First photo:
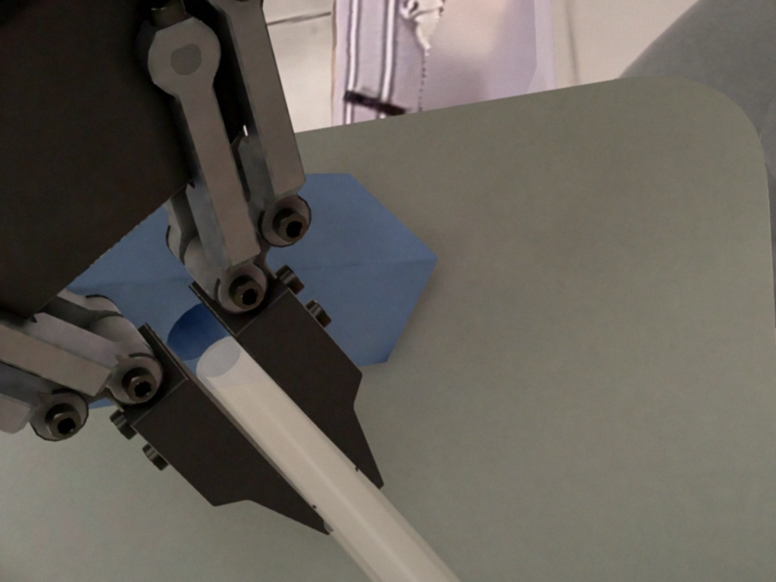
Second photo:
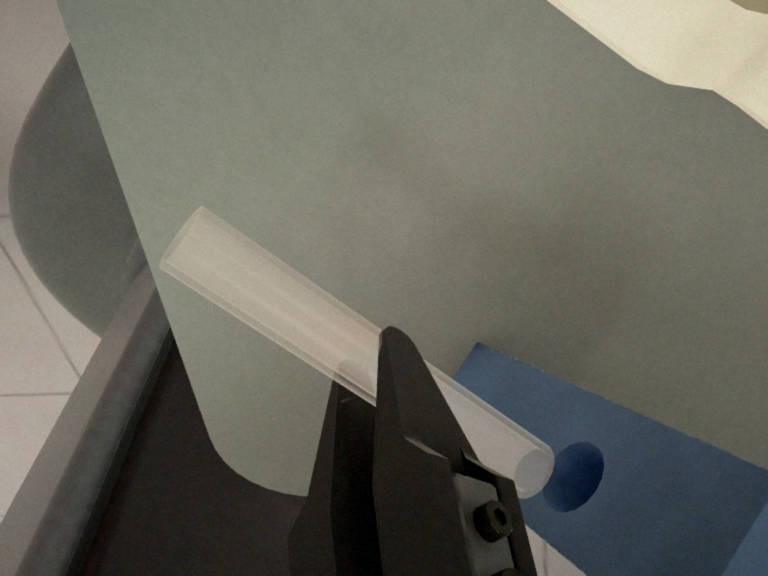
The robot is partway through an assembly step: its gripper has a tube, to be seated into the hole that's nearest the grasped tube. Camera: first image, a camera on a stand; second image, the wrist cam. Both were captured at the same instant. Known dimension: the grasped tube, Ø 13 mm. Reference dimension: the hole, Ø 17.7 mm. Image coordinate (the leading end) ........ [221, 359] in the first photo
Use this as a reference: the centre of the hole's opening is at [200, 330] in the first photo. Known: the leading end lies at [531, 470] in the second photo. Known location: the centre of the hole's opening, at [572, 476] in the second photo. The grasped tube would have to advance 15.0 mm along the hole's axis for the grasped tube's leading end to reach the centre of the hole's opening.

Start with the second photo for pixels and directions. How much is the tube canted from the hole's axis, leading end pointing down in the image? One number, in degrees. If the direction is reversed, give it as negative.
-1
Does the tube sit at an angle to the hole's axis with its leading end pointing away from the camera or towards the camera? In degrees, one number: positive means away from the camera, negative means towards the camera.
0
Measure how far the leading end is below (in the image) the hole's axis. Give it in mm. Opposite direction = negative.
4
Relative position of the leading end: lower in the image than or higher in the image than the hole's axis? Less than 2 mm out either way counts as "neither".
Lower
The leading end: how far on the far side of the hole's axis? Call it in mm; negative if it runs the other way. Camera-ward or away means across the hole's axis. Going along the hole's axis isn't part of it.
-6
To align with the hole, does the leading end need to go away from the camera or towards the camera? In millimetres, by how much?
Away, 6 mm
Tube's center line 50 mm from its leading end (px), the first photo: [357, 514]
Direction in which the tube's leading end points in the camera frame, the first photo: [-0.60, -0.59, 0.54]
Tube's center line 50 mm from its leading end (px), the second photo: [351, 350]
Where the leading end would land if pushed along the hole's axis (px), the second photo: [576, 502]
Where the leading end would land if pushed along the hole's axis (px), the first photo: [185, 317]
